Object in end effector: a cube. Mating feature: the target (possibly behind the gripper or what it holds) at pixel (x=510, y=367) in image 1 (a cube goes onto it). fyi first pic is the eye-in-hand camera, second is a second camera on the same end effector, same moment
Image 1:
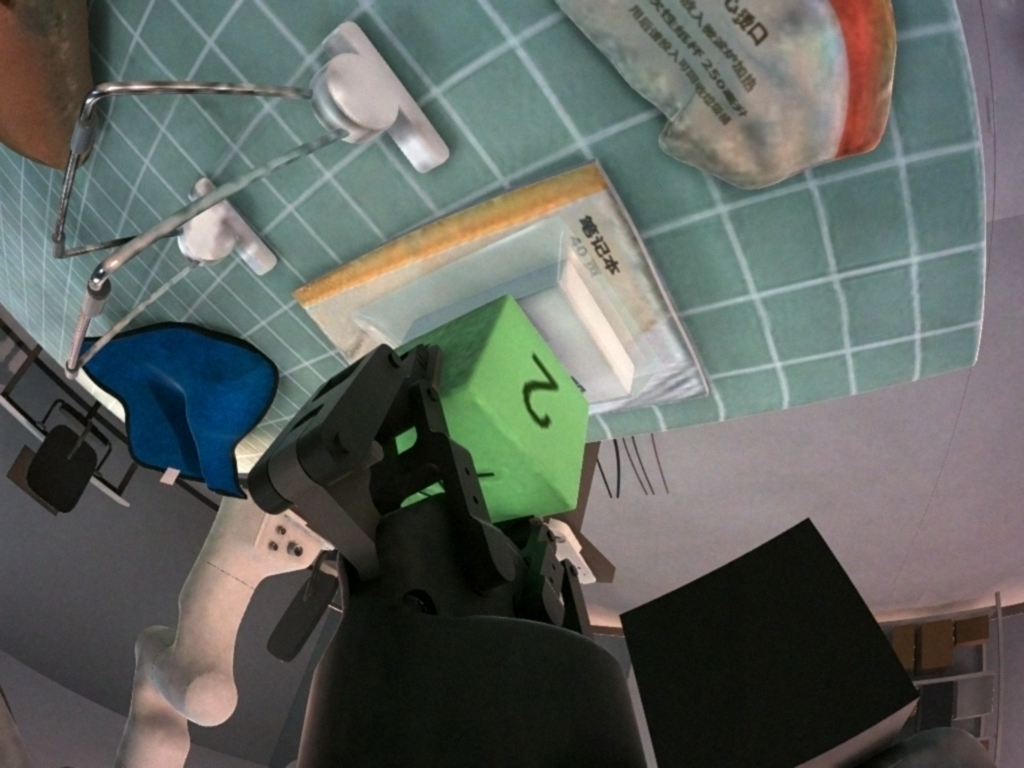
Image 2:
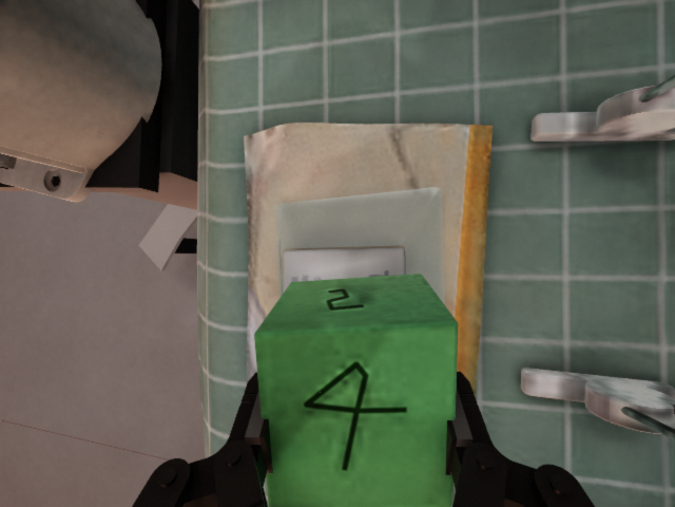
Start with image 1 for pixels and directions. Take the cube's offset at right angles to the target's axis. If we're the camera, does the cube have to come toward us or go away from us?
away from us
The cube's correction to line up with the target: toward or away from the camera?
Away
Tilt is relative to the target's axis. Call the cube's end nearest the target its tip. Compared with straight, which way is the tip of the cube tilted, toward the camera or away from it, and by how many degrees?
Away from the camera, 14°
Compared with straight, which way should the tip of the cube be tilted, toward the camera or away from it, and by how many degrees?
Toward the camera, 14°
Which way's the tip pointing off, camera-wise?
Away from the camera.
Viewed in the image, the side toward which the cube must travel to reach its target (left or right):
Right
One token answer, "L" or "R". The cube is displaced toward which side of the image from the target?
L
